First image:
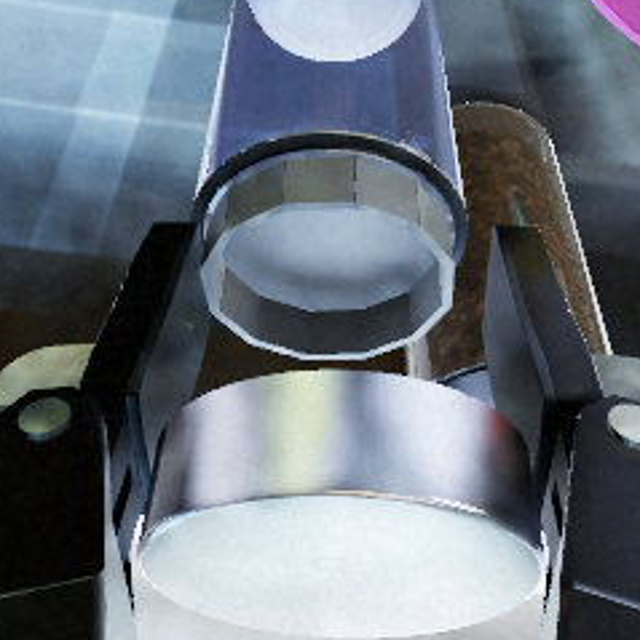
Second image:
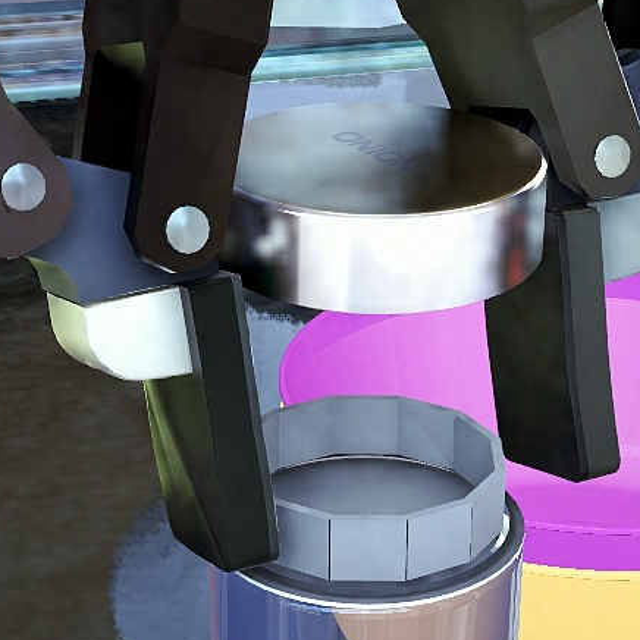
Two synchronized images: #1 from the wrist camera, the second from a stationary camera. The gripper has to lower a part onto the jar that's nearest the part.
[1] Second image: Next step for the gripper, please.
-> Move the part 3.6 mm nearer to the camera. Then slide it straight on.
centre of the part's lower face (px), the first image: [341, 466]
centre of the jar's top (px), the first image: [327, 289]
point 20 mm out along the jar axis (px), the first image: [324, 413]
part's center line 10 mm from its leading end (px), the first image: [340, 555]
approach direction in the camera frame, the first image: [0.02, -0.67, 0.74]
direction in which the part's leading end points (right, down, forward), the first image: [0.03, -0.69, 0.72]
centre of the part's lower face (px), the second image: [374, 245]
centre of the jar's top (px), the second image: [367, 453]
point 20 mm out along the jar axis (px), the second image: [368, 316]
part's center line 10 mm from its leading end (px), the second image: [375, 172]
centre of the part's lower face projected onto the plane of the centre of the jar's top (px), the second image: [371, 441]
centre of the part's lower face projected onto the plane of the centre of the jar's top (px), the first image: [342, 277]

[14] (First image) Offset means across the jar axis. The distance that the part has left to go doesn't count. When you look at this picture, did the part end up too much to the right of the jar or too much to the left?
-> right
